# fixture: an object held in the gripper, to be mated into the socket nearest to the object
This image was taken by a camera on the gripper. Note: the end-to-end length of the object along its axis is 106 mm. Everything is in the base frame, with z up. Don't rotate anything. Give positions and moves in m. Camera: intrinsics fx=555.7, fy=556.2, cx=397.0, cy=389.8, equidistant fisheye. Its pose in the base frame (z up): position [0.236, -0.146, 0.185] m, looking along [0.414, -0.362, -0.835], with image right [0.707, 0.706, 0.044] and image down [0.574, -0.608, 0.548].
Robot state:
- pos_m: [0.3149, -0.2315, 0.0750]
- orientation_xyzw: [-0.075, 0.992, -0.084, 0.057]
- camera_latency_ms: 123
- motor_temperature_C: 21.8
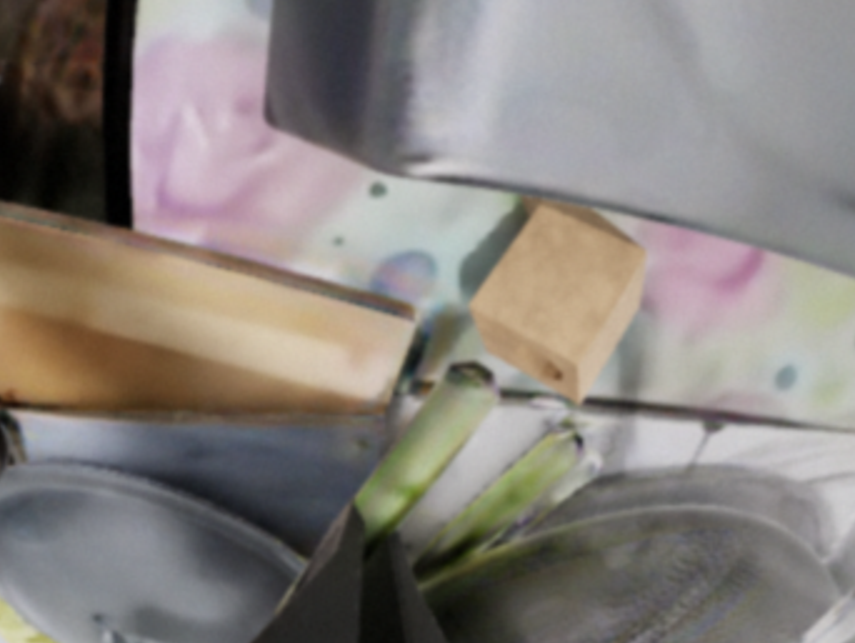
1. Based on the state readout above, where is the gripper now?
[0.3149, -0.2315, 0.0750]
